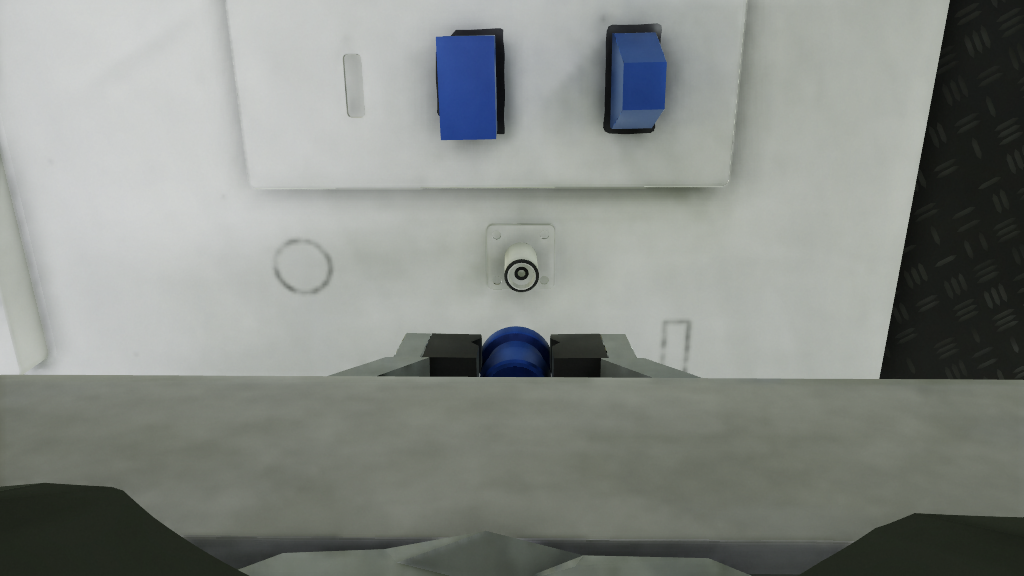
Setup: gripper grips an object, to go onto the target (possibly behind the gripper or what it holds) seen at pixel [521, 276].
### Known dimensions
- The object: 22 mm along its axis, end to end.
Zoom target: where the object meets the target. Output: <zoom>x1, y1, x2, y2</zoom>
<zoom>410, 220, 600, 410</zoom>
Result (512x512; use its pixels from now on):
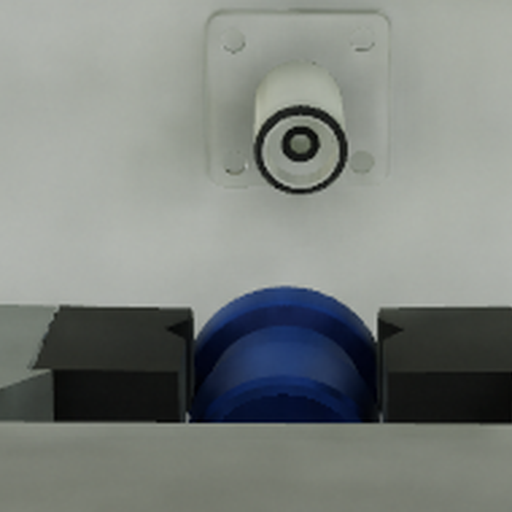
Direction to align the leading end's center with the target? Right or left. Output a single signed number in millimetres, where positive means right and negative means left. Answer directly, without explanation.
2
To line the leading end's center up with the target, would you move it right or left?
Right
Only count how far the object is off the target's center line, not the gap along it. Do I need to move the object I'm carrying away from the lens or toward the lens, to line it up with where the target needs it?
I need to move it toward the lens.
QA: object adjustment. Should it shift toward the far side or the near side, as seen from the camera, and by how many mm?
Near side, 6 mm
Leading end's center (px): (285, 374)
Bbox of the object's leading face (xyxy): [187, 283, 383, 462]
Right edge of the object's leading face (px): (383, 371)
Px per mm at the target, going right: 11.2
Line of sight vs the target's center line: 19°
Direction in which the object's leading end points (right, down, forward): [0.01, -0.33, 0.94]
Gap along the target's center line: 33 mm
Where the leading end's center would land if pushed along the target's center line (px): (281, 219)
